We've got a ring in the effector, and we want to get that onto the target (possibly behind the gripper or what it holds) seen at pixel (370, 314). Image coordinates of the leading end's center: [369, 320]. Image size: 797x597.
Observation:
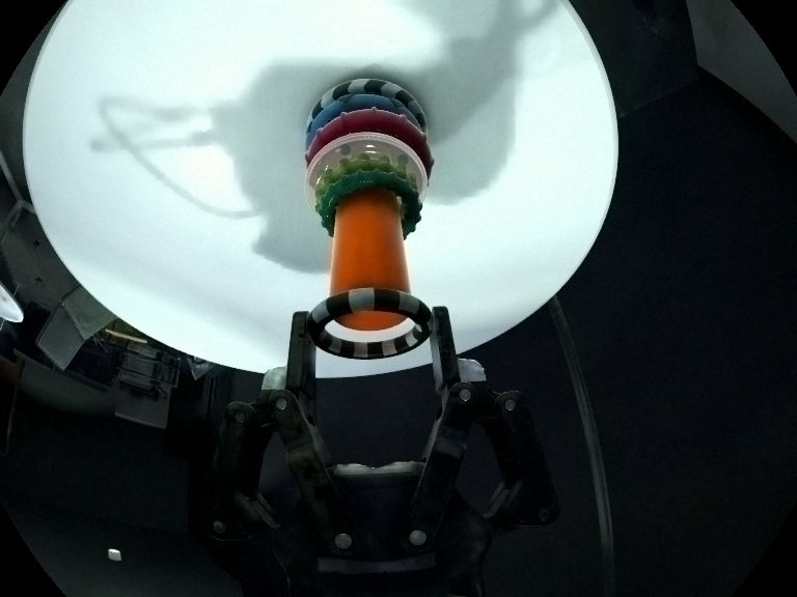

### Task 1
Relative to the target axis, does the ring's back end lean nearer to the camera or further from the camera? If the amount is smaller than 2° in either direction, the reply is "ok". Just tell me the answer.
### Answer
ok
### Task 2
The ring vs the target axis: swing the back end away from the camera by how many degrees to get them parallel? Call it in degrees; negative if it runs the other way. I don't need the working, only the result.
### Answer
0
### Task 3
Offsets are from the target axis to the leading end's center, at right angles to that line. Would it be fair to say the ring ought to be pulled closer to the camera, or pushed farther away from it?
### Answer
pulled
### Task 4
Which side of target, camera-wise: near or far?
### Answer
Far.
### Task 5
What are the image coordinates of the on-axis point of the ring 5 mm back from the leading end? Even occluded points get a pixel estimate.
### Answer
[370, 329]
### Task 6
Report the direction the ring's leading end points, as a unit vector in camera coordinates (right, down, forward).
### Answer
[-0.09, -0.84, 0.54]
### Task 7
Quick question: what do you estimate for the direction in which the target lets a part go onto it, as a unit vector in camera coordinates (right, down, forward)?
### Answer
[-0.08, -0.84, 0.54]
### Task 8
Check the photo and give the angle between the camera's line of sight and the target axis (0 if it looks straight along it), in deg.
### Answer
60
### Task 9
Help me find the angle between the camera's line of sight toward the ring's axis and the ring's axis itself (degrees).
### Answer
61
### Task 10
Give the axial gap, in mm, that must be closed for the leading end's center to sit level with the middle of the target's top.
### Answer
1.2 mm
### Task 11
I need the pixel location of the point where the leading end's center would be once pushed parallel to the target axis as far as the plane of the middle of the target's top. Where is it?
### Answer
[369, 317]
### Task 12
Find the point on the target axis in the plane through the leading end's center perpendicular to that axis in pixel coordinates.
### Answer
[371, 317]
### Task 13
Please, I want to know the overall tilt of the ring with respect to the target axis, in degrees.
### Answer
1
